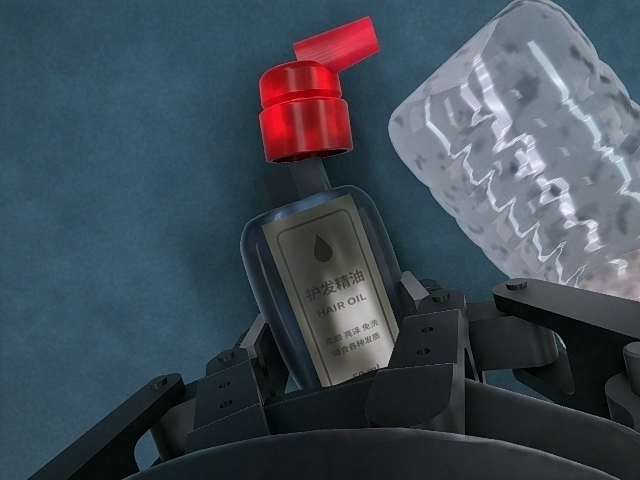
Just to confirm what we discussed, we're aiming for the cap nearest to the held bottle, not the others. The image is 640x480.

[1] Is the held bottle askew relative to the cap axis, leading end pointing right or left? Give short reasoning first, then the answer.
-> Leading end at [286, 168]
50 mm back along its center line: [332, 296]
If it were straight, that would be at [306, 302]
The difference has a component of 26.7 px right
At about 2.68 px/mm, that's 26.7 / 2.68 = 10.0 mm
Its back end leans asin(10.0 / 50) = 12° that way, so its leading end points left
Final answer: left
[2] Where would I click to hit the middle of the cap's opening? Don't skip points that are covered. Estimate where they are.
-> [309, 156]
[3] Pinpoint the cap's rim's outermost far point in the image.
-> [309, 159]
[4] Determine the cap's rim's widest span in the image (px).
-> 76 px
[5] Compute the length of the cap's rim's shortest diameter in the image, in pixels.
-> 8 px
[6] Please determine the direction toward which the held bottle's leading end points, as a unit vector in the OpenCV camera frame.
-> [-0.34, -0.93, -0.11]
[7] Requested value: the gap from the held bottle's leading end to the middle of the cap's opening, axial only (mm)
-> 3.2 mm
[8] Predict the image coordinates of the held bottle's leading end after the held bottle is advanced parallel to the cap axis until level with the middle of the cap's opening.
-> [284, 159]
